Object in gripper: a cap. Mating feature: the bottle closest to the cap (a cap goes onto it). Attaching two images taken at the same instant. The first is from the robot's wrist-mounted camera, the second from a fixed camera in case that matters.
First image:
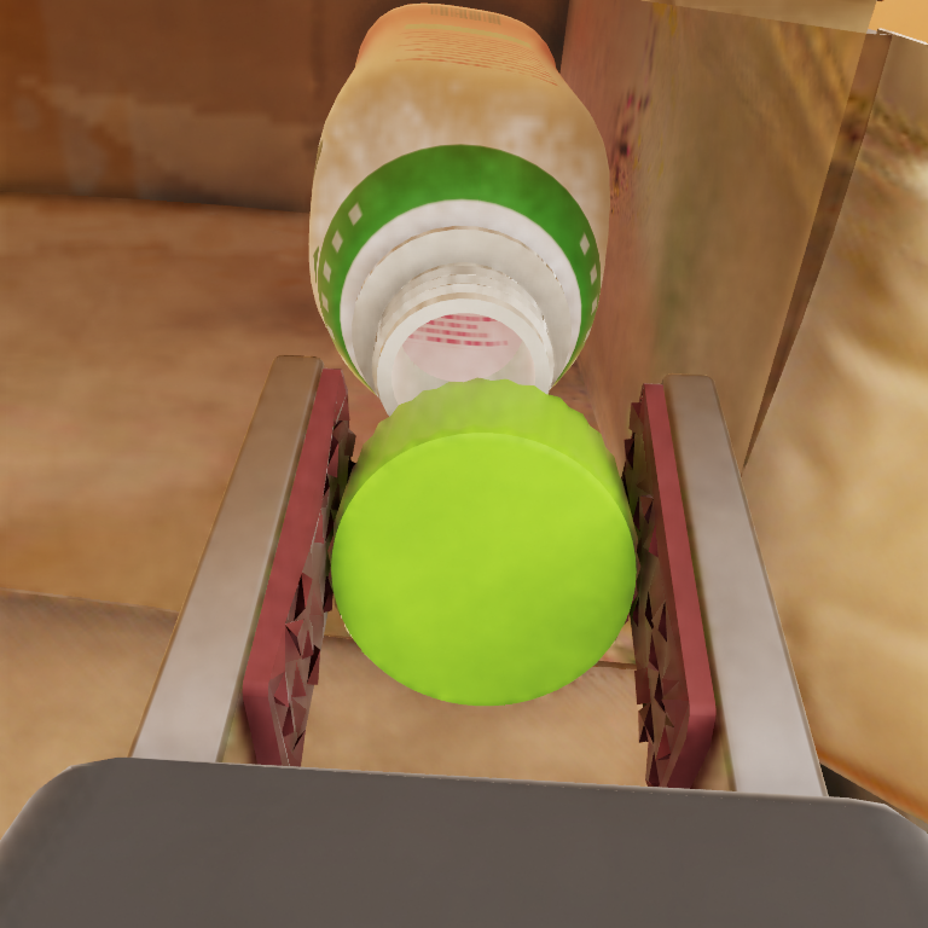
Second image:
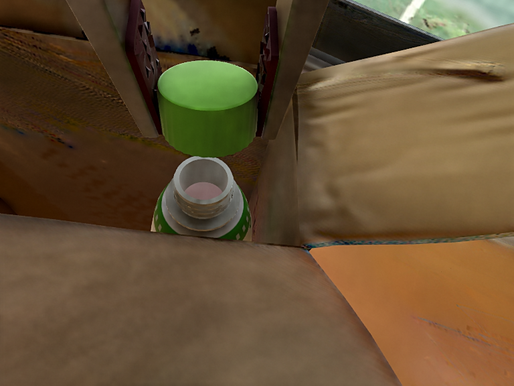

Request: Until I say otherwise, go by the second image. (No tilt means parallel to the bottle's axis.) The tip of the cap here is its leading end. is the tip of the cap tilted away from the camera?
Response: no
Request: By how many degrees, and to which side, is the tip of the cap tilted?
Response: 3° to the right
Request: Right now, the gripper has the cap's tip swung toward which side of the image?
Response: Right
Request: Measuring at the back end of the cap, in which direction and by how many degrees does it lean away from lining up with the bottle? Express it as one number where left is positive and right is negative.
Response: +3°
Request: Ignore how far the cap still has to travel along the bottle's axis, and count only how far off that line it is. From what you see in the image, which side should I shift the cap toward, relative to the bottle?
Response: The left
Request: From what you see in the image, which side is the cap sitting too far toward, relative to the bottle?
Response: The right
